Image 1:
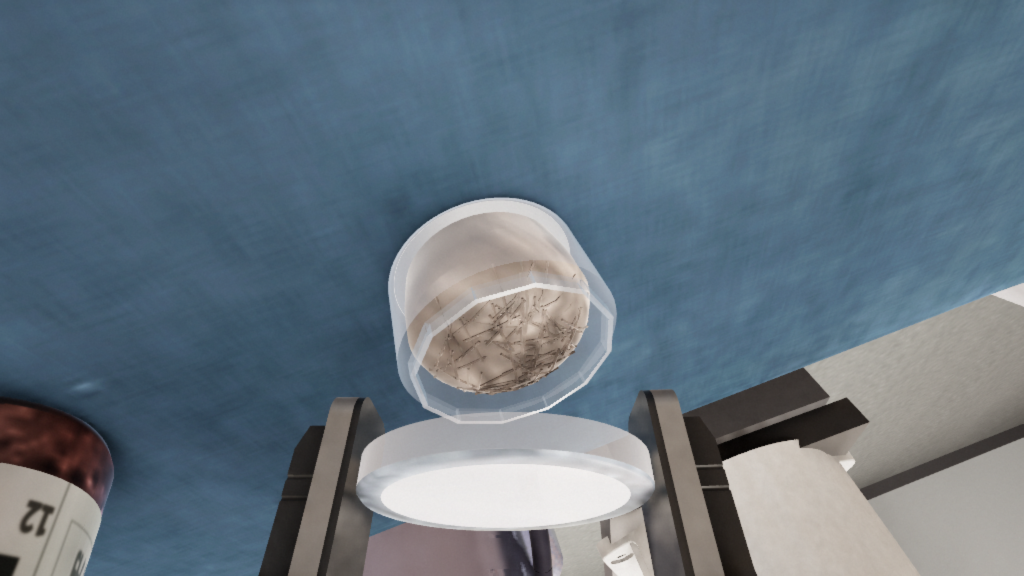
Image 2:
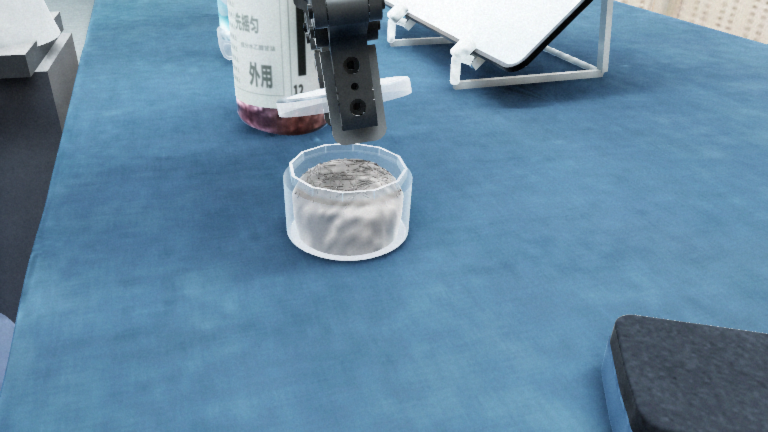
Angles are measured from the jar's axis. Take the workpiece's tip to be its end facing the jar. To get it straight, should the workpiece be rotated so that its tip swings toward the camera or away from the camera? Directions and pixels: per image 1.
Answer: Away from the camera
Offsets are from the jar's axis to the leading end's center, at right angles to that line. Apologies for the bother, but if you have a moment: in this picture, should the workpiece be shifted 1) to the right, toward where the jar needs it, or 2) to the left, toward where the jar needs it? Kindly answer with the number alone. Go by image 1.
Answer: 1
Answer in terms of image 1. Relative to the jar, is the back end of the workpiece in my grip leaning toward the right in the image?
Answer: No
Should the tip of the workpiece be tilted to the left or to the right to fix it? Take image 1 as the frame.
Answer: The tip should be tilted to the left.
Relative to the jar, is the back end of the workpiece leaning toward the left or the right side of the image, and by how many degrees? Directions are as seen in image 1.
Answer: Toward the left side, 17 degrees
